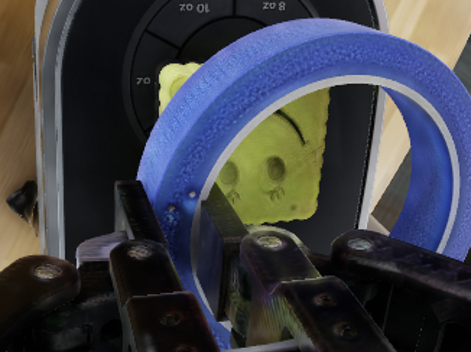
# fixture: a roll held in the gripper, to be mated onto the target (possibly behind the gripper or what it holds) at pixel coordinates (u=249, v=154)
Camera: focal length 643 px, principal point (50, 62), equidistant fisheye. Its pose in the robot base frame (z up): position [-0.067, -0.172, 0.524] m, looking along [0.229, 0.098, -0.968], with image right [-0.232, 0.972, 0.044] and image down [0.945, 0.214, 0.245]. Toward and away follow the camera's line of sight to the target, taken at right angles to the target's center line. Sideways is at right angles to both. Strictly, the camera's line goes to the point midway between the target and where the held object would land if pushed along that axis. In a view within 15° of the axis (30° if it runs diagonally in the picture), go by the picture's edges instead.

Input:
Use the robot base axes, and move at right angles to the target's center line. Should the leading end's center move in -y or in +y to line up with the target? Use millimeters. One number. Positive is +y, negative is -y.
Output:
-16.9

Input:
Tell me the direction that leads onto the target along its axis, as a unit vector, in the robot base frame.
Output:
[0.00, 0.00, -1.00]

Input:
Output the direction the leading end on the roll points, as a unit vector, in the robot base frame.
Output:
[0.04, 0.04, -1.00]

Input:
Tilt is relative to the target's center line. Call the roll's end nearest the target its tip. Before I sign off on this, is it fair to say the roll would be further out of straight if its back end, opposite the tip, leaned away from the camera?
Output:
No

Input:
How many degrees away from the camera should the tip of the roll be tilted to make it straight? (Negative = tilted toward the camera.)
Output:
-3°

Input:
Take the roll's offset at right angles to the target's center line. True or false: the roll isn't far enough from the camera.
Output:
False

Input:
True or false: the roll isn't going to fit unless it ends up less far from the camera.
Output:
True

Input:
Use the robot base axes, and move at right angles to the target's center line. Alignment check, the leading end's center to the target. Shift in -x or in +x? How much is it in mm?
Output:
-x, 5.4 mm
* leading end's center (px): (303, 190)
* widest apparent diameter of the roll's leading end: 340 px
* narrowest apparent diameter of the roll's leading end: 282 px
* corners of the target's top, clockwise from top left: (168, 76), (333, 68), (316, 219), (163, 235)
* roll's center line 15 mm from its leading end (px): (322, 211)
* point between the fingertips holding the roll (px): (163, 215)
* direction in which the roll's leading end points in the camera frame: [-0.02, -0.20, 0.98]
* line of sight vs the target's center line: 30°
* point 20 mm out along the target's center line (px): (273, 181)
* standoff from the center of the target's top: 8.8 mm
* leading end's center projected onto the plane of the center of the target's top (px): (292, 178)
